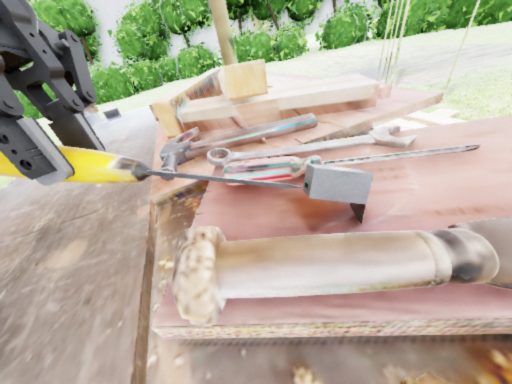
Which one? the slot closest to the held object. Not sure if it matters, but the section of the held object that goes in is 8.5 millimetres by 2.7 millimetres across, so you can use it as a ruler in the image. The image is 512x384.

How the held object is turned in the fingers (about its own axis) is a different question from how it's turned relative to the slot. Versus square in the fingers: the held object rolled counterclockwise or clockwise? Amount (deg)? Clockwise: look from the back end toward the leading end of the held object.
Unclear from this view: somewhere between 11.0° clockwise and 28.0° counterclockwise. A closer look or another angle would help.

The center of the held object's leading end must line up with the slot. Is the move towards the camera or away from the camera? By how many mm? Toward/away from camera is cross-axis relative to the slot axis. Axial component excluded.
Unclear from this view: somewhere between 8.0 mm towards and 4.0 mm away. I'd look again from closer, or from another side.

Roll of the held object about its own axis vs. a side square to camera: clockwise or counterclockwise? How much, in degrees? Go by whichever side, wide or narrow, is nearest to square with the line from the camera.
Unclear from this view: probably between 25.0° clockwise and 15.0° counterclockwise. A closer look or another angle would help.

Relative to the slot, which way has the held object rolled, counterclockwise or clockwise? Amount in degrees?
Hard to tell from this view: somewhere between 14.0° clockwise and 25.0° counterclockwise. A closer look or another angle would help.

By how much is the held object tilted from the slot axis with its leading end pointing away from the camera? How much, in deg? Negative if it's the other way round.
-0.3

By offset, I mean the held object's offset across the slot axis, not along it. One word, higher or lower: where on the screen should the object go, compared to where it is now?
higher

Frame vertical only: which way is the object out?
Toward the bottom
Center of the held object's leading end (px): (299, 186)
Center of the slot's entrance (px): (306, 185)
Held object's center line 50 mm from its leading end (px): (230, 180)

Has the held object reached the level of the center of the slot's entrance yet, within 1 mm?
No
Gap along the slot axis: 4.3 mm
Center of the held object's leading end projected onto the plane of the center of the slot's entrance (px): (305, 187)
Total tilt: 0.9°
